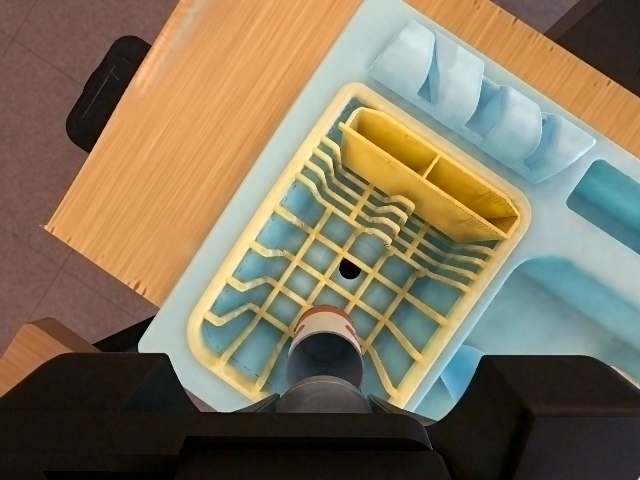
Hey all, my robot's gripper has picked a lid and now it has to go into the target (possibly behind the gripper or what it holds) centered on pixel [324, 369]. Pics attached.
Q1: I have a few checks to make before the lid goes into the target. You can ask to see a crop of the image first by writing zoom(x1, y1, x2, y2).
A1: zoom(250, 290, 440, 480)
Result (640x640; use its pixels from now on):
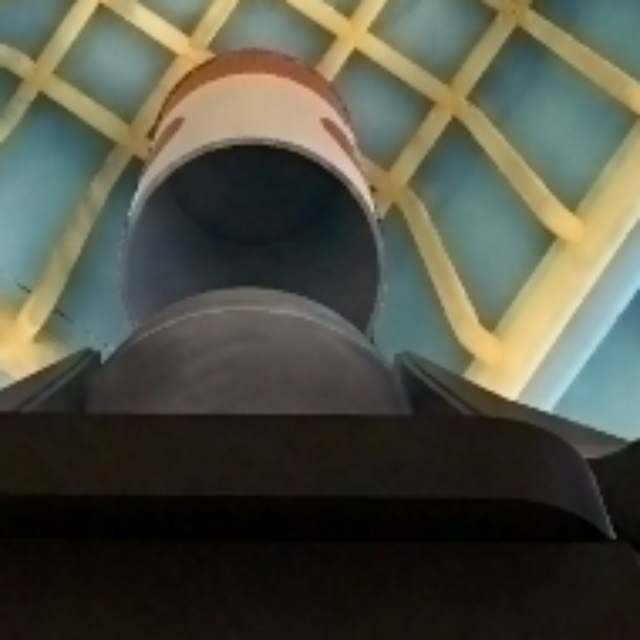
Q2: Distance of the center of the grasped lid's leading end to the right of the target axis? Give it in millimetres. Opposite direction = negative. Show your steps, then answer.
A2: Leading end at x=246, y=411, target at x=252, y=269
Gap along the axis ≈ 23.1 mm
Pushed straight in, it lands at x=249, y=322
Its miss has a component of 1.2 px left
Scale that way ≈ 6.06 px/mm
Offset = 1.2 / 6.06 = 0.2 mm
Final answer: -0.2
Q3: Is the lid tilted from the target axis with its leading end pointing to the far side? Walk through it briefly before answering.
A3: If it were straight, the lid would be seen about 33° from end-on
It's seen about 45° from end-on
Its rear end leans 45 - 33 = 12° to the far side, so its leading end points to the near side
Final answer: no
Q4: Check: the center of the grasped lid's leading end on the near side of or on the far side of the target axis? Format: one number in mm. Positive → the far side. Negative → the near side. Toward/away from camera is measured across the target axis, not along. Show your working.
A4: Leading end at x=246, y=411, target at x=252, y=269
Gap along the axis ≈ 23.1 mm
Pushed straight in, it lands at x=249, y=322
Its miss has a component of 52.8 px to the far side
Scale that way ≈ 5.98 px/mm
Offset = 52.8 / 5.98 = 8.8 mm
Final answer: 8.8
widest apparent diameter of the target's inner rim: 256 px
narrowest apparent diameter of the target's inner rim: 248 px
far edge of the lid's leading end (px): x=241, y=528
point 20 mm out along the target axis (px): x=250, y=337
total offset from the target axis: 8.8 mm
